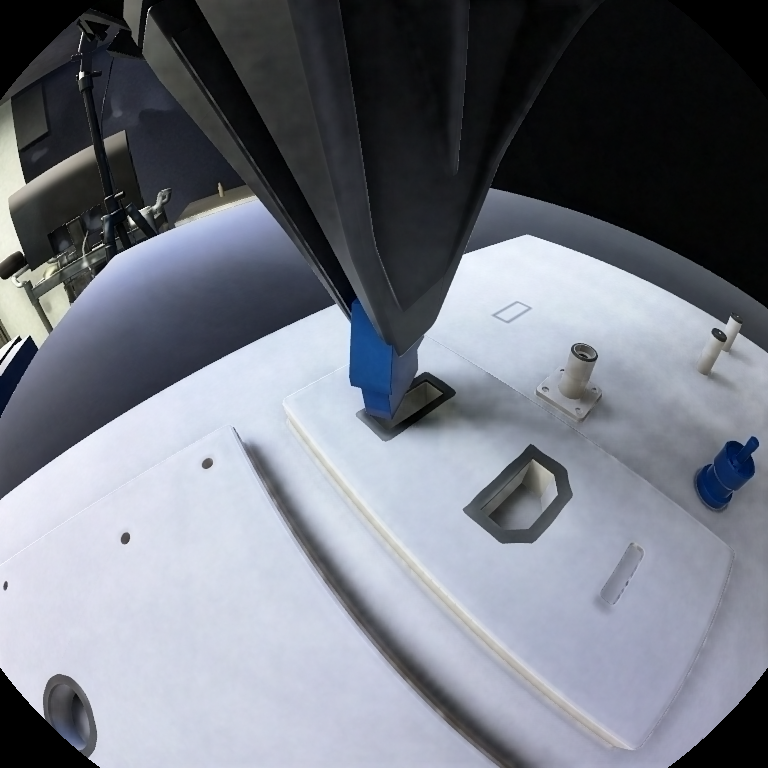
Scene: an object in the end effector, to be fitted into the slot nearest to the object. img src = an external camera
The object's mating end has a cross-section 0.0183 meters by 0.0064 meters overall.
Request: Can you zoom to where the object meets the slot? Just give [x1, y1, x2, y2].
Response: [290, 310, 490, 510]
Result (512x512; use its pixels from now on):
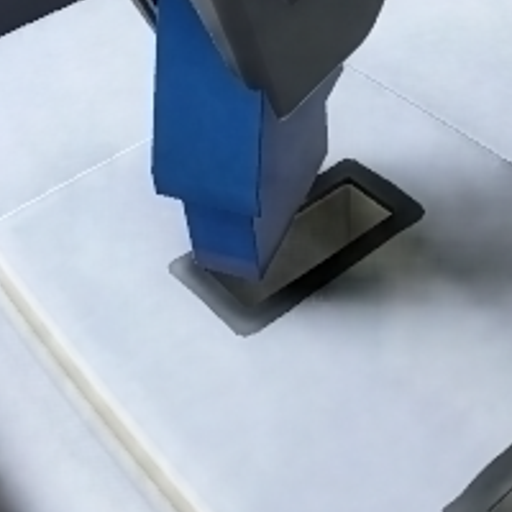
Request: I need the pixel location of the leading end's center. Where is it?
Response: (265,205)
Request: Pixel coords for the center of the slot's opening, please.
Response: (301,238)
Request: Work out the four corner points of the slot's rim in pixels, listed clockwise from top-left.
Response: (200,265), (347,175), (397,211), (247,310)
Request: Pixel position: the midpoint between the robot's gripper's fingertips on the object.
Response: (271,42)
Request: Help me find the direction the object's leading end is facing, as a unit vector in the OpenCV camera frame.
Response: [0.10, 0.73, 0.67]
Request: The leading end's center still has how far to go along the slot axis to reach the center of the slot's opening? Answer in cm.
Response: 0.47 cm
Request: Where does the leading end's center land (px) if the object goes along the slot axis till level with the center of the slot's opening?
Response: (268,239)
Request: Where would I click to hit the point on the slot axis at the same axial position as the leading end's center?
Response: (300,203)
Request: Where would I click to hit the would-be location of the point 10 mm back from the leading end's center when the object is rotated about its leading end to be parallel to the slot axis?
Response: (258,122)
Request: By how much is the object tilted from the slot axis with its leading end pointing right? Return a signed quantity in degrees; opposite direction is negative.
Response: 1
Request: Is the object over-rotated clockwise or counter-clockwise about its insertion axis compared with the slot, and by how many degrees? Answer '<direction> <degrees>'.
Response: counter-clockwise 29
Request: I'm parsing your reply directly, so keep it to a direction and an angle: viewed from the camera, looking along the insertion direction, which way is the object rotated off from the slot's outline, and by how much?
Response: counterclockwise 29°
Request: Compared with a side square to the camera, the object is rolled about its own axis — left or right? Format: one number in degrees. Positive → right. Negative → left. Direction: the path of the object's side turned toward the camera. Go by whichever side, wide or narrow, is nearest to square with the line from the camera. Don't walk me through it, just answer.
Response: -26
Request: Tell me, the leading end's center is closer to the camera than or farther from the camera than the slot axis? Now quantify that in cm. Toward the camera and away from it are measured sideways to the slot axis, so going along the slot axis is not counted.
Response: 0.01 cm farther
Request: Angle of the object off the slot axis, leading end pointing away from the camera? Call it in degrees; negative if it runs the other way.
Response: 0
